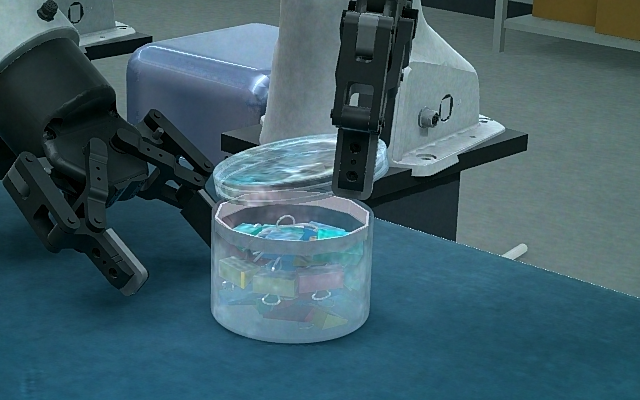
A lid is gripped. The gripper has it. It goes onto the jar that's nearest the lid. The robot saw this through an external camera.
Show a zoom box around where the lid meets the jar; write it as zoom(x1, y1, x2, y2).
zoom(150, 80, 430, 360)
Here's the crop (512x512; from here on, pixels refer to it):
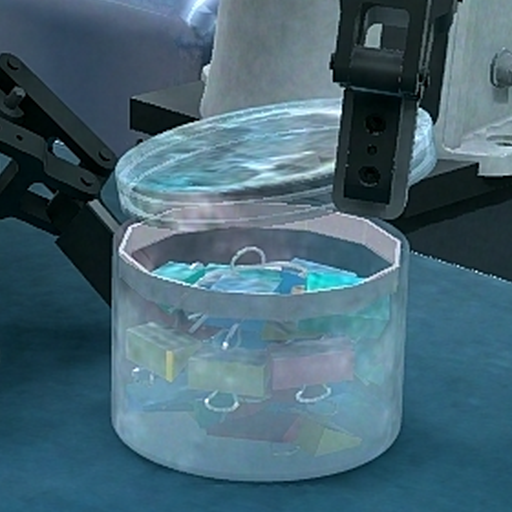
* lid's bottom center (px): (279, 179)
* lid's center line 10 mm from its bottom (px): (274, 149)
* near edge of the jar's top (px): (259, 295)
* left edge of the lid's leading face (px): (121, 203)
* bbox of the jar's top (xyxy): [120, 202, 400, 294]
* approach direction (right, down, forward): [-0.03, 0.95, 0.32]
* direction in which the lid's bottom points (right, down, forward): [0.15, 0.95, 0.28]
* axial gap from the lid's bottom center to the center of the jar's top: 29 mm
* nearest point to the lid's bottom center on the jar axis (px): (263, 161)
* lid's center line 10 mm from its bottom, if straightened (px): (279, 149)
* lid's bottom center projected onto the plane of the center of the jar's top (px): (276, 265)
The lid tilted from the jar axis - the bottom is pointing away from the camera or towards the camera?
towards
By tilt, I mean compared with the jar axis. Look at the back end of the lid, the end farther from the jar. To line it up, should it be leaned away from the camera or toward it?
Toward it
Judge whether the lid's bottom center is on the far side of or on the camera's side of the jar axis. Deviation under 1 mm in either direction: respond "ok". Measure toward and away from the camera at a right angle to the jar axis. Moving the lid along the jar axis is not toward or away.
camera's side
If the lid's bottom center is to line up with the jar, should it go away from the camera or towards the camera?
away
